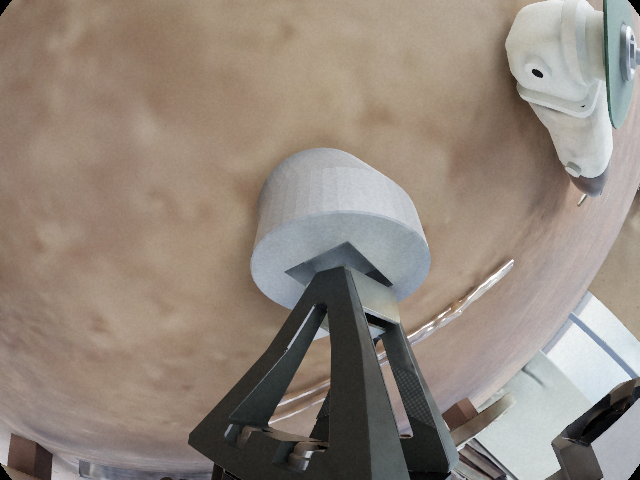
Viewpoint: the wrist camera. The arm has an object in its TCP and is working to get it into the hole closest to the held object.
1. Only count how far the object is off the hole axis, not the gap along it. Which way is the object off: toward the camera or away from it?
Away from the camera, 5 mm.
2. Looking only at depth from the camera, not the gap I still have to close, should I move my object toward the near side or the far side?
Toward the near side.
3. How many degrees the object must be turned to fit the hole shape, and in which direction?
10.8° clockwise
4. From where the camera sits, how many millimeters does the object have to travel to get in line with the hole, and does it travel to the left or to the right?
4 mm, to the left
